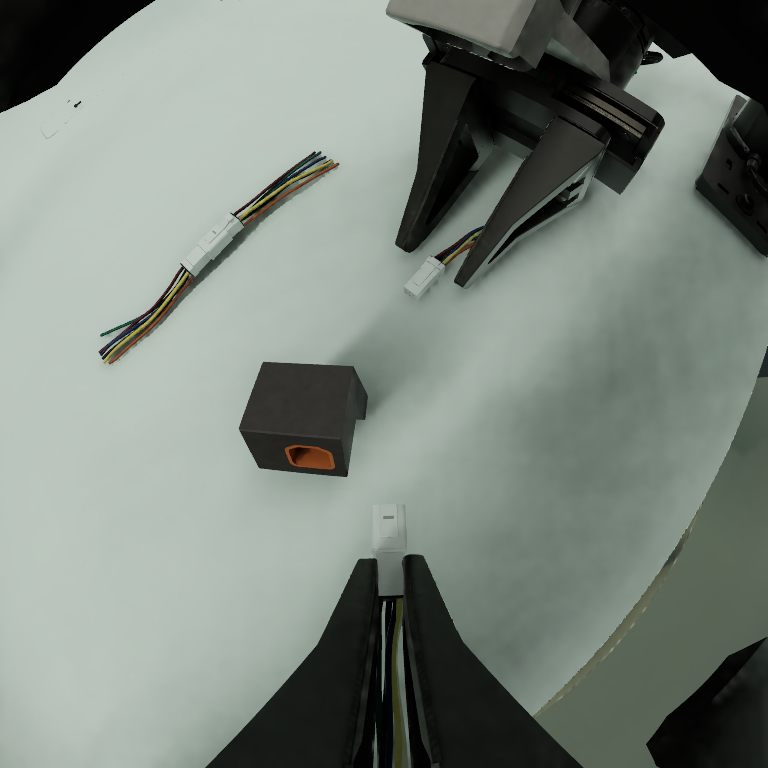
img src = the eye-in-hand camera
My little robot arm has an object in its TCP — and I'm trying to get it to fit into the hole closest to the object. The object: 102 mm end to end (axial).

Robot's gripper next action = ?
Swing the object's tail end 6 deg left, pivoting on its leading end. Move the object 24 mm left and 6 mm toward the camera. Then push it straight in.
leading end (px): (388, 509)
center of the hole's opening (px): (310, 458)
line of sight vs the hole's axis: 62 deg
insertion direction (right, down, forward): [0.08, -0.75, 0.65]
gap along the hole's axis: 10 mm
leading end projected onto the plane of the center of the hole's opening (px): (390, 480)
